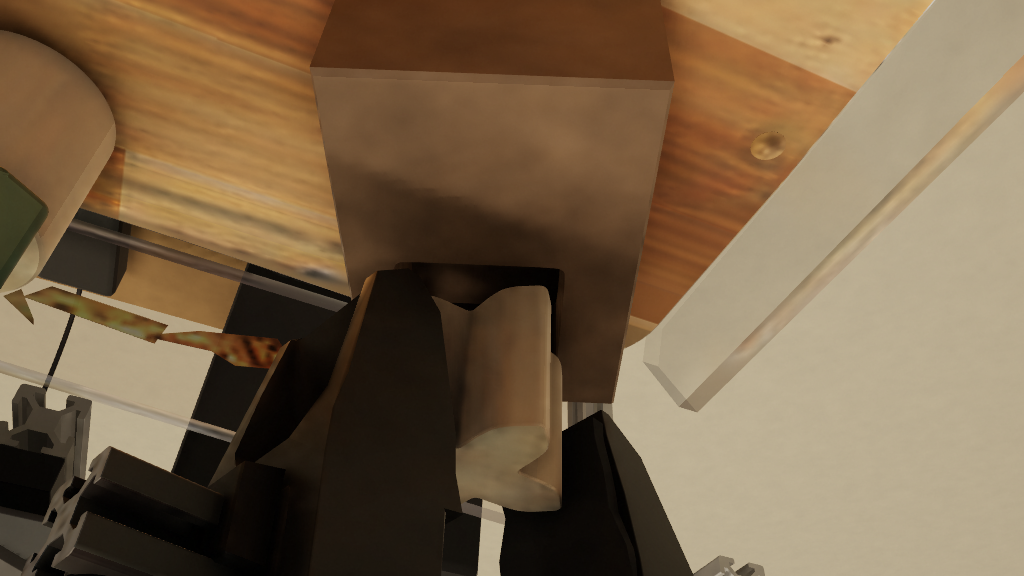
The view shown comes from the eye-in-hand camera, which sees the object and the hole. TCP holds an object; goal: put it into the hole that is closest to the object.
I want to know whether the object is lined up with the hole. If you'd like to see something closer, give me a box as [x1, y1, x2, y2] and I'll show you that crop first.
[300, 140, 700, 540]
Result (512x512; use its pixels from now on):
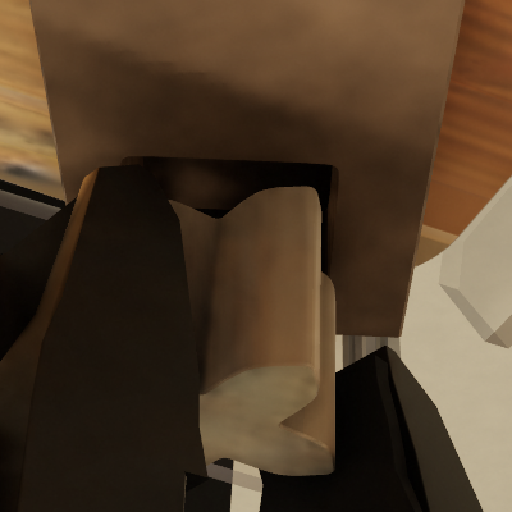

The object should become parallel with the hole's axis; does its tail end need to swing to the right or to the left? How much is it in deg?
0 degrees

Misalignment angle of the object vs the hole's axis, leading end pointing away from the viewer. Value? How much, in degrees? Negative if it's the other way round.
-1

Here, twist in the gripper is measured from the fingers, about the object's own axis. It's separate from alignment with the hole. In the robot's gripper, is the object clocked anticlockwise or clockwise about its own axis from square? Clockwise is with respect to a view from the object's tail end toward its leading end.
clockwise

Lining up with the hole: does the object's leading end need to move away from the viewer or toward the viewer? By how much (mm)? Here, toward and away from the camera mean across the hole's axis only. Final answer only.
toward, 2.1 mm

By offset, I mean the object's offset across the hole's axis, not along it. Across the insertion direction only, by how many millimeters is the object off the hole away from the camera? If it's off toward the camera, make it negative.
+2.1 mm

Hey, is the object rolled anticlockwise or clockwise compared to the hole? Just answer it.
anticlockwise

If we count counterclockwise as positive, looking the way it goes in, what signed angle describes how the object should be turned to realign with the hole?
-9°

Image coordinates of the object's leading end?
(228, 253)

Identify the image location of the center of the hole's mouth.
(230, 229)

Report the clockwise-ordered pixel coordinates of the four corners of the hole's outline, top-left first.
(118, 155), (340, 164), (327, 295), (134, 286)

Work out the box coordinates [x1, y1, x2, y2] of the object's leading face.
[106, 183, 337, 314]

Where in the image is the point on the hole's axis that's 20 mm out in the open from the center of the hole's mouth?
(218, 363)

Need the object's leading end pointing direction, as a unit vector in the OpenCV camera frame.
[0.04, -0.74, 0.67]

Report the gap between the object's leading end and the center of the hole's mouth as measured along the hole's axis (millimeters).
2.2 mm

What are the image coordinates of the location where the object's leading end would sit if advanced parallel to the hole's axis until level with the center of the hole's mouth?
(229, 240)

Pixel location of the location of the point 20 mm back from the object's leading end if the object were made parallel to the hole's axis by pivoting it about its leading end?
(216, 390)
